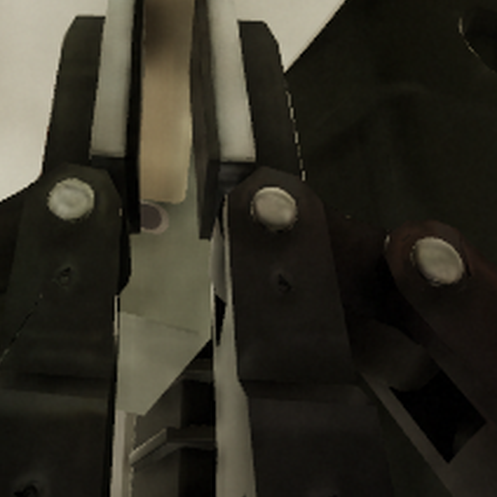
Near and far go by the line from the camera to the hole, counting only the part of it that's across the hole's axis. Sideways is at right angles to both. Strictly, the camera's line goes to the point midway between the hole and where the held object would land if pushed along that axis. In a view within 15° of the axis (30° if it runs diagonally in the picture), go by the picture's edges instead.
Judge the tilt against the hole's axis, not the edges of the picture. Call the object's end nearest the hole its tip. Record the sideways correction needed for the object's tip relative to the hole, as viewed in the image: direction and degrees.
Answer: Left, 12.7°
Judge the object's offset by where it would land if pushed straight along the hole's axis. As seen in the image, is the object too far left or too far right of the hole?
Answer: Too far right
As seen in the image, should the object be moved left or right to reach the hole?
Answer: Left
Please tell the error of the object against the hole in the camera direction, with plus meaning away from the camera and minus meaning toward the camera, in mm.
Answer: +6 mm
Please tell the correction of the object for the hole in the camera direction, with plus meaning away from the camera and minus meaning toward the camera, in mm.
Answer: -6 mm
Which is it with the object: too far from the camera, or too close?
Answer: Too far from the camera, 6 mm.
